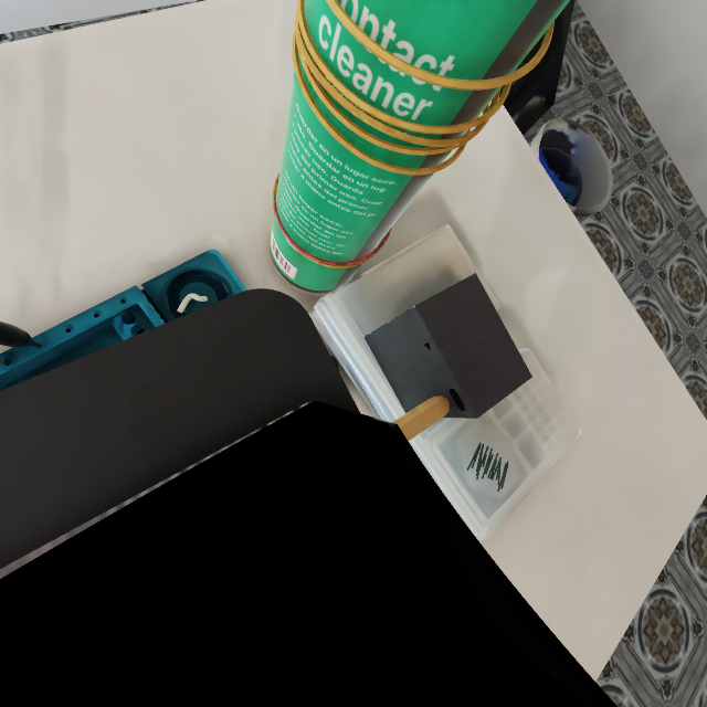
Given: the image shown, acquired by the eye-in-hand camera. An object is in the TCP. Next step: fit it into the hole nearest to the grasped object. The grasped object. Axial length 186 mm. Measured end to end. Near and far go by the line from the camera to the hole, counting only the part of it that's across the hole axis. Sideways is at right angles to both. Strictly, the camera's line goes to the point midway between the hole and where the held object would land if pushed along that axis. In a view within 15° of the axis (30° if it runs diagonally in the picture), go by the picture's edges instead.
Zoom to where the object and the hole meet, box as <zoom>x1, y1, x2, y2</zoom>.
<zoom>370, 340, 490, 460</zoom>
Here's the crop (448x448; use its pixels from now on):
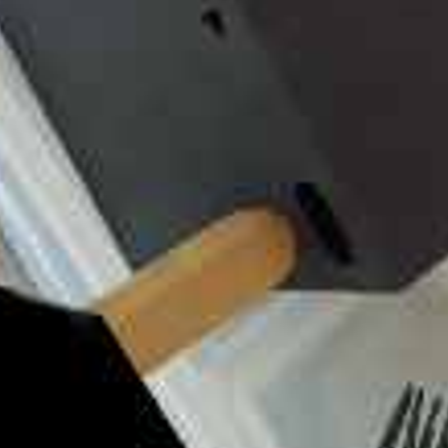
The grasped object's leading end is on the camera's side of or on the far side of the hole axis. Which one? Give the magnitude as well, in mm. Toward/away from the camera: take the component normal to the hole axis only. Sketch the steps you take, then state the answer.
Leading end at (286, 228), hole at (324, 223)
Gap along the axis ≈ 3.1 mm
Pushed straight in, it lands at (304, 215)
Its miss has a component of 10.9 px away from the camera
Scale that way ≈ 4.18 px/mm
Offset = 10.9 / 4.18 = 2.6 mm
Answer: far side, 2.6 mm
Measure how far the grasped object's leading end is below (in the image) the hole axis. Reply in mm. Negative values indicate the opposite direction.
-2.2
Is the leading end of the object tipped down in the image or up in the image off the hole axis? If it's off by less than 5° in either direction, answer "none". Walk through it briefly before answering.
Leading end at (286, 228)
20 mm back along its center line: (160, 311)
If it were straight, that would be at (161, 315)
The difference has a component of 4.1 px up in the image
At about 8.93 px/mm, that's 4.1 / 8.93 = 0.5 mm
Its back end leans asin(0.5 / 20) = 1° that way, so its leading end points down in the image
Answer: none
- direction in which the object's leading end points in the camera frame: [0.83, -0.43, 0.35]
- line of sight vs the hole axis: 60°
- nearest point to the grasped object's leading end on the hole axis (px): (305, 237)
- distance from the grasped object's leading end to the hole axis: 3.4 mm
